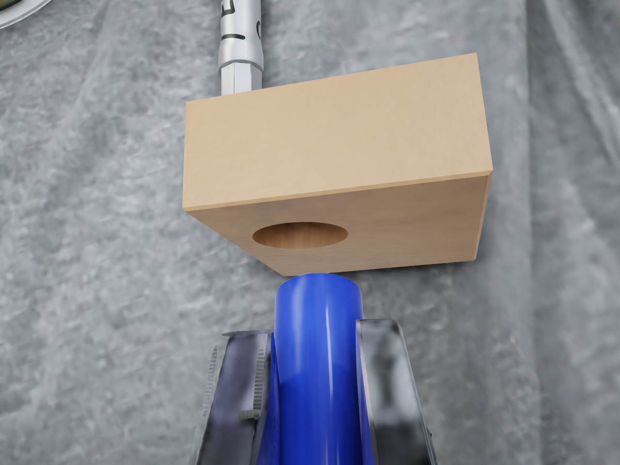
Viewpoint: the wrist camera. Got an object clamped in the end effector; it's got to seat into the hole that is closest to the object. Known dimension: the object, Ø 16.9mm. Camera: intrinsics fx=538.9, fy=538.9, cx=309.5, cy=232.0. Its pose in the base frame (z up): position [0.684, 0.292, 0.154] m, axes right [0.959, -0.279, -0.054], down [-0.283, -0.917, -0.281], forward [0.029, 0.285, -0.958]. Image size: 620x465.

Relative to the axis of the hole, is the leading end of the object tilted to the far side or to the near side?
Far side
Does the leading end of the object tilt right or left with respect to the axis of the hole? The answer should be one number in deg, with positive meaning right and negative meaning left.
1
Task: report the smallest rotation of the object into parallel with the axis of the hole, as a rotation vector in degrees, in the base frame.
[20, -5, 0]
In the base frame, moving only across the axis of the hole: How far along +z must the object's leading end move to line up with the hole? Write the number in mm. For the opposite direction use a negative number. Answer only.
-8.2
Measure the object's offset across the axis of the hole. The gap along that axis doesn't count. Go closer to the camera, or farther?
Farther.
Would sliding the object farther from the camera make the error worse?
No
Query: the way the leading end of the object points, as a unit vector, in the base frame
[0.23, 0.90, -0.36]
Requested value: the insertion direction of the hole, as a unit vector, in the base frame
[0.25, 0.97, 0.00]
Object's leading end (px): [318, 295]
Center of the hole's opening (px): [300, 236]
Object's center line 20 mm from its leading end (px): [320, 395]
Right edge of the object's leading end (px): [361, 294]
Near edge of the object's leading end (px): [318, 271]
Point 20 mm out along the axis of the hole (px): [303, 328]
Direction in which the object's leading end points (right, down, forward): [-0.01, -0.79, 0.61]
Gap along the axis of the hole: 14.6 mm
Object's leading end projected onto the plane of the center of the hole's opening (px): [315, 224]
